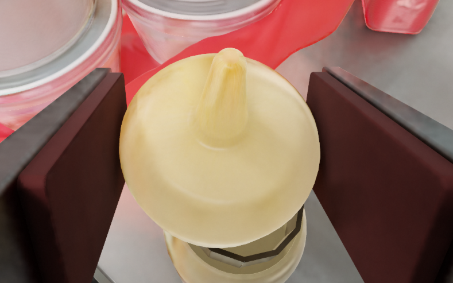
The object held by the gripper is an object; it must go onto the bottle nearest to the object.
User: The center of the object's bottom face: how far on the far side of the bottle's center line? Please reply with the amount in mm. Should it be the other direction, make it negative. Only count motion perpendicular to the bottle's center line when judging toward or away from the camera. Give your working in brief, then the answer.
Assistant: Lower end at (215,155), bottle at (242,195)
Gap along the axis ≈ 21.9 mm
Pushed straight on, it lands at (212,185)
Its miss has a component of 2.0 px to the far side
Scale that way ≈ 3.19 px/mm
Offset = 2.0 / 3.19 = 0.6 mm
Answer: +0.6
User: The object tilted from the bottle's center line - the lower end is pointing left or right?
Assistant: left
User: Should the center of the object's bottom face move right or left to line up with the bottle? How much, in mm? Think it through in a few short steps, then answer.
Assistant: Lower end at (215,155), bottle at (242,195)
Gap along the axis ≈ 21.9 mm
Pushed straight on, it lands at (212,185)
Its miss has a component of 31.7 px left
Scale that way ≈ 3.36 px/mm
Offset = 31.7 / 3.36 = 9.4 mm
Answer: right, 9.4 mm
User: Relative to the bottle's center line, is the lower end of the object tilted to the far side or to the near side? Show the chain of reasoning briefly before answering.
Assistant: If it were straight, the object would be seen about 25° from end-on
It's seen about 18° from end-on
Its upper end leans 25 - 18 = 7° to the near side, so its lower end points to the far side
Answer: far side
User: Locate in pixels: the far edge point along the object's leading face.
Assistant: (234,83)
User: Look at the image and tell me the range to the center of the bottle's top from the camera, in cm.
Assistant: 9.9 cm
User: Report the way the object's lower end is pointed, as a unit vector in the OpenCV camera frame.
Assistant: [0.03, 0.41, 0.91]
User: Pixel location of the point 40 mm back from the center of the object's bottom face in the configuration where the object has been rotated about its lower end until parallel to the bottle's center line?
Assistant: (227,35)
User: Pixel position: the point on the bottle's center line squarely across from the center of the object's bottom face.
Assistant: (252,167)
